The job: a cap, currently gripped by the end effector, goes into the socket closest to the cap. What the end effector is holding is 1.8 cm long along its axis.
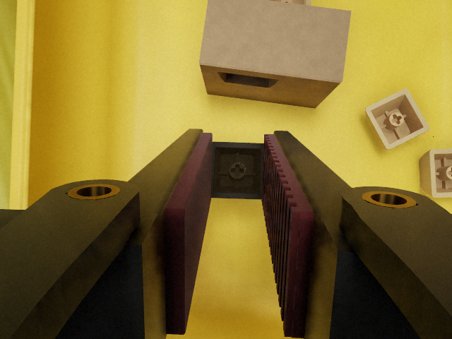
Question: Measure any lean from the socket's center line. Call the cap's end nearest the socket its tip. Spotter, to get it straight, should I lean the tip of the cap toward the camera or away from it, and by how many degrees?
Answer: Toward the camera, 10.7°
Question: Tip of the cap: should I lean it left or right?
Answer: Right.
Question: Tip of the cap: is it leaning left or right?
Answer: Left.
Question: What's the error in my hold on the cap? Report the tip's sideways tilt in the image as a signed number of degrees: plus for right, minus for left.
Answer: -5.9°
